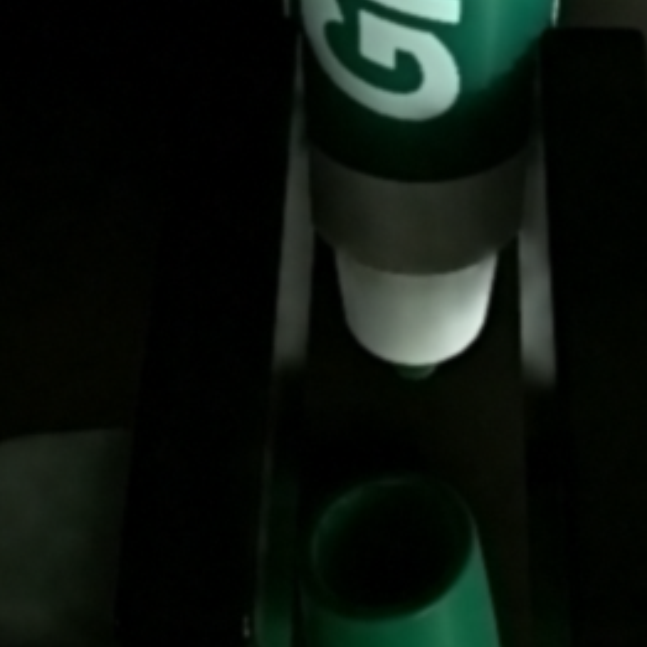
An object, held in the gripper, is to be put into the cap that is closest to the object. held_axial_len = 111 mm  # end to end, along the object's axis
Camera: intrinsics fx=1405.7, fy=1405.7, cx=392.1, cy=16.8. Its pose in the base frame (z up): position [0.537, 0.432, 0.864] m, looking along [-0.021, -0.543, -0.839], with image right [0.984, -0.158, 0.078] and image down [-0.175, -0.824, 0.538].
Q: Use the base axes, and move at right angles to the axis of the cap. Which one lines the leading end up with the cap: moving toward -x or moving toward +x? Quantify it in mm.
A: -x, 5.8 mm
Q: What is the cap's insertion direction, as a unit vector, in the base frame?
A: [0.00, -1.00, 0.00]
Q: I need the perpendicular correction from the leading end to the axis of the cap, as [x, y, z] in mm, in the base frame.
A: [-5.8, 0.0, 1.1]
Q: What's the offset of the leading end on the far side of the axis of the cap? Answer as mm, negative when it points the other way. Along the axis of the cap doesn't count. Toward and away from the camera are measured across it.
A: 0.5
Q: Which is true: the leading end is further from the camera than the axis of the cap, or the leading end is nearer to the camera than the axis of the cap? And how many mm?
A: further, 0.5 mm
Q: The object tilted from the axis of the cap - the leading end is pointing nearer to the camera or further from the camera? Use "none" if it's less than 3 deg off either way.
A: further
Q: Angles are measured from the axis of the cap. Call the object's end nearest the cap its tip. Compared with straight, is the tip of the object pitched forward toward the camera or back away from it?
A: The tip is pitched back away from the camera.
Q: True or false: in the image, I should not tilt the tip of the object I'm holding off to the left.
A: True
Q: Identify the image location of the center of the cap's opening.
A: [385, 541]
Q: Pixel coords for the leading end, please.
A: [414, 364]
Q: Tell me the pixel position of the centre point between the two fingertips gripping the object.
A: [417, 98]
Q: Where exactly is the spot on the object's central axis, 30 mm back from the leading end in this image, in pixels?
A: [418, 96]
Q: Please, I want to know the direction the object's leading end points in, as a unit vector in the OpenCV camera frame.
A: [0.00, 0.77, 0.64]
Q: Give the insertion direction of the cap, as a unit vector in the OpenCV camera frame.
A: [0.16, 0.82, 0.54]
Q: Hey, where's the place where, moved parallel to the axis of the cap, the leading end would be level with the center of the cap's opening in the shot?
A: [447, 519]
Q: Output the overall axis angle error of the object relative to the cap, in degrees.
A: 11 deg
